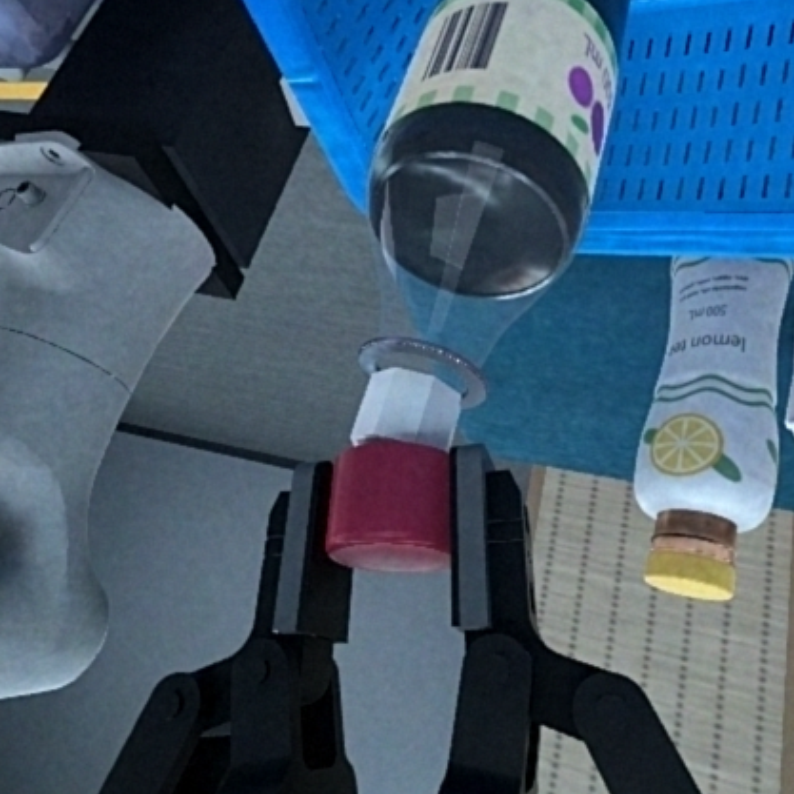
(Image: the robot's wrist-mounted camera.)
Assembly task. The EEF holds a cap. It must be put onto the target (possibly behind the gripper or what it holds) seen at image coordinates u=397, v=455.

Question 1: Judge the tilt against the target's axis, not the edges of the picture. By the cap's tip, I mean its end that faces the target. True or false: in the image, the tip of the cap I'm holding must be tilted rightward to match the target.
True

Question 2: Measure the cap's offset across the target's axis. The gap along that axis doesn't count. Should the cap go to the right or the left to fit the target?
It should go to the left.

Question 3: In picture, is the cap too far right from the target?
Yes

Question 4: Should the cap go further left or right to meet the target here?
left

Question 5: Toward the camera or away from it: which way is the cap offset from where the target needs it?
Toward

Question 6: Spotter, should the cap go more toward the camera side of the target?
No

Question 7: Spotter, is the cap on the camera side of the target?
Yes

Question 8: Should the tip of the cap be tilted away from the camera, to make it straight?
No
